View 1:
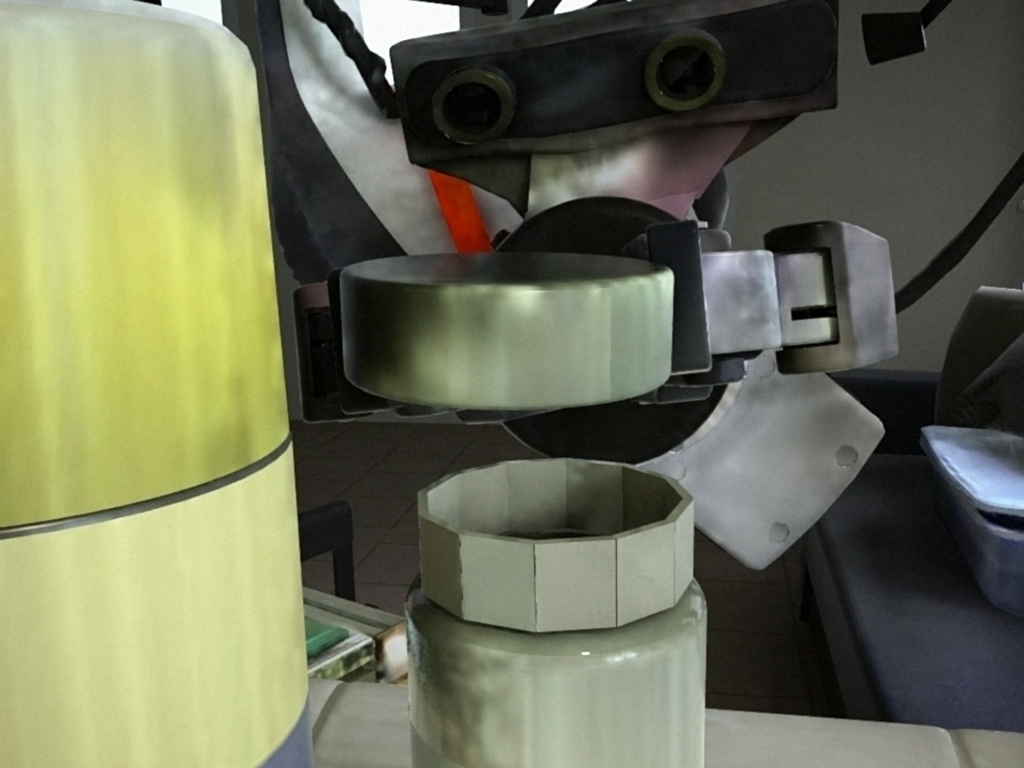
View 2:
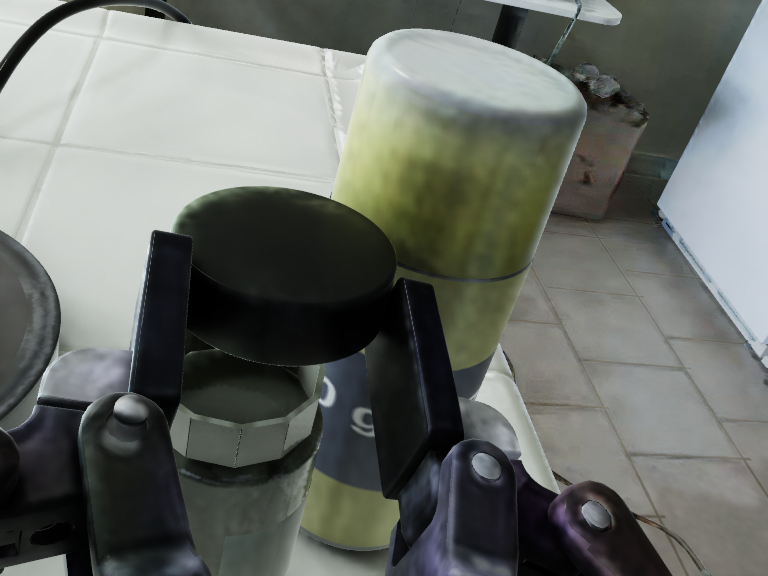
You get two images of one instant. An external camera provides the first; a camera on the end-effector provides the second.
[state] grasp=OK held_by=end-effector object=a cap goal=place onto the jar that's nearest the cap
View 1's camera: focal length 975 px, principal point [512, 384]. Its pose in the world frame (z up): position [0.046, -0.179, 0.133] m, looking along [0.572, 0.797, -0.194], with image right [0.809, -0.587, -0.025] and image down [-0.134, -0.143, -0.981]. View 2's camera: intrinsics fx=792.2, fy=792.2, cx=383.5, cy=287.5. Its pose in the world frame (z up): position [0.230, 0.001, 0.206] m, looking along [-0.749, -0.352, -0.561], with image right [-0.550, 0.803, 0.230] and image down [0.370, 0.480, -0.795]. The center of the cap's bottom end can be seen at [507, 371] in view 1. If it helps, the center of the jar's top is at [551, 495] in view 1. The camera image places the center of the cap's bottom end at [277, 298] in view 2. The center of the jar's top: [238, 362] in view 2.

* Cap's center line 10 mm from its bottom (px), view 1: [506, 298]
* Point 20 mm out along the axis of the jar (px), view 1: [549, 353]
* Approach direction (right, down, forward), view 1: [0.02, 0.98, 0.19]
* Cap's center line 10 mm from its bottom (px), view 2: [284, 257]
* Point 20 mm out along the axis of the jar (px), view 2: [251, 288]
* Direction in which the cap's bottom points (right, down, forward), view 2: [-0.20, 0.81, 0.55]
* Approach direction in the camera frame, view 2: [-0.23, 0.80, 0.56]
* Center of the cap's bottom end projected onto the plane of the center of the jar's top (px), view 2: [265, 362]
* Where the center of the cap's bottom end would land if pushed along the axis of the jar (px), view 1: [510, 495]
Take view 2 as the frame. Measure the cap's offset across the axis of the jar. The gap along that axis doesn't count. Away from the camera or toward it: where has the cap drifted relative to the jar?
Away from it
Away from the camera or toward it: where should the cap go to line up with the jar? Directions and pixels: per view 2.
Toward it
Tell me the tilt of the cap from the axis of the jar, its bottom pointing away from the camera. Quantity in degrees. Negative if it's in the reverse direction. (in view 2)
-1
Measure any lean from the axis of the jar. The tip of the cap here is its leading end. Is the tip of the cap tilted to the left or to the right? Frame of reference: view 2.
The tip is tilted to the right.
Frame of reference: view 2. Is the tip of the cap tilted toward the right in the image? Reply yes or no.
yes
